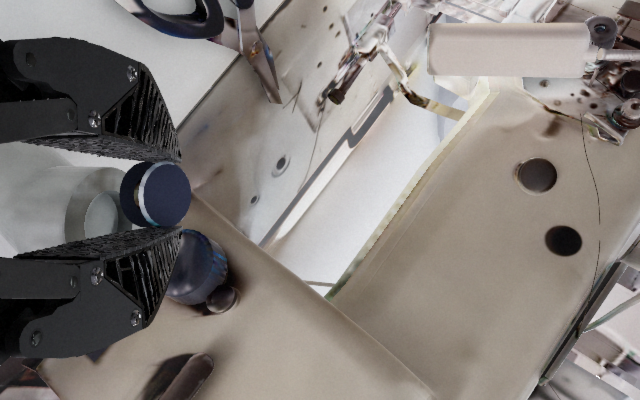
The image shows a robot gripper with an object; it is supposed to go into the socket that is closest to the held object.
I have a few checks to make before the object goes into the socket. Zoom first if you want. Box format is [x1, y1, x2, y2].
[20, 60, 270, 310]
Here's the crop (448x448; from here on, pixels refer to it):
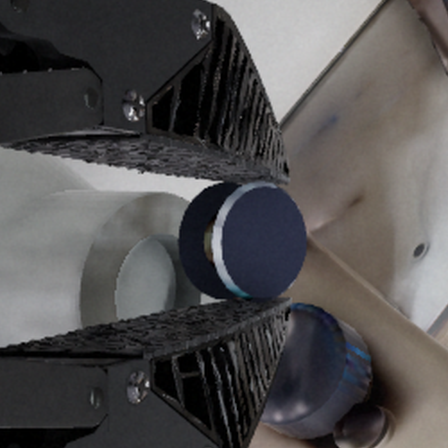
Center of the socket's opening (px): (161, 292)
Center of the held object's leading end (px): (224, 240)
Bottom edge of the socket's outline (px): (157, 352)
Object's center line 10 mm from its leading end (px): (255, 242)
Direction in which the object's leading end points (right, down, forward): [-0.85, -0.03, 0.52]
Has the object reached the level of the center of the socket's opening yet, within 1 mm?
No
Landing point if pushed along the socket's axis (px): (156, 238)
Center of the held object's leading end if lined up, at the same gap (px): (228, 296)
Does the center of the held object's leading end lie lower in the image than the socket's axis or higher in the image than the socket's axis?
Higher
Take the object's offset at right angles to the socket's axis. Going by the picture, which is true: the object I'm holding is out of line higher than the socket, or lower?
higher
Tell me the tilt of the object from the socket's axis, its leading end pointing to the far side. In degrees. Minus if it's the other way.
11
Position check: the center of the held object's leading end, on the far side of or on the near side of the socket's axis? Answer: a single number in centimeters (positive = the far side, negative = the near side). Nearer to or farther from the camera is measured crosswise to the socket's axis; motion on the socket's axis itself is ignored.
-0.26
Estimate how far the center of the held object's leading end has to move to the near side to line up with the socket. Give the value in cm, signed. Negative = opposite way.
-0.26
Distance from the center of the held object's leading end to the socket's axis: 1.25 cm
